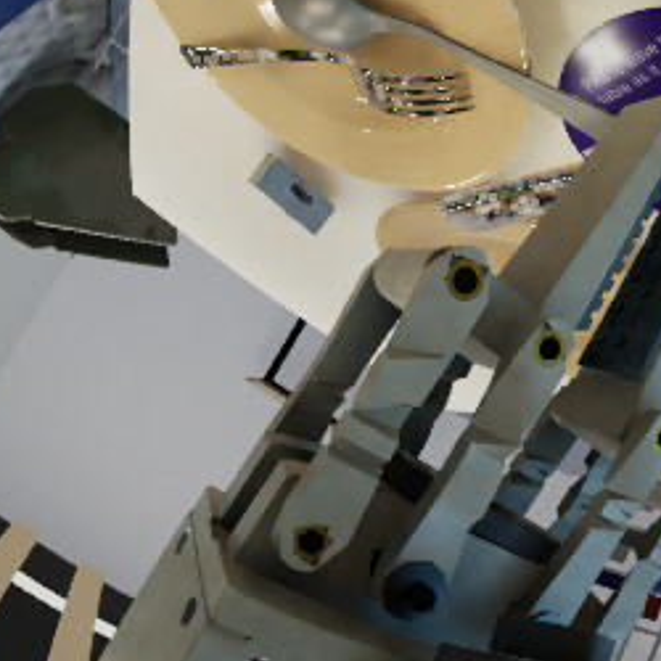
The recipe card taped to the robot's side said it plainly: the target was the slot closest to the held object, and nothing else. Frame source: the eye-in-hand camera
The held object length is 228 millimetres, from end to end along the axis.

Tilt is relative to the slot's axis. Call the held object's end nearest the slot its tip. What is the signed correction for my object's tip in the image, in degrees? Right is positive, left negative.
6°

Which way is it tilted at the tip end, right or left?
left

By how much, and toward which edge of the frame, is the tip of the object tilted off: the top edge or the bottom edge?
16° toward the bottom edge

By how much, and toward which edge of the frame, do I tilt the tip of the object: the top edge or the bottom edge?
16° toward the top edge

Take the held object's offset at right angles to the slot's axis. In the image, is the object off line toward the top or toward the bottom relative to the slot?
Toward the top

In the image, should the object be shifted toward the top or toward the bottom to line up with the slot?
Toward the bottom
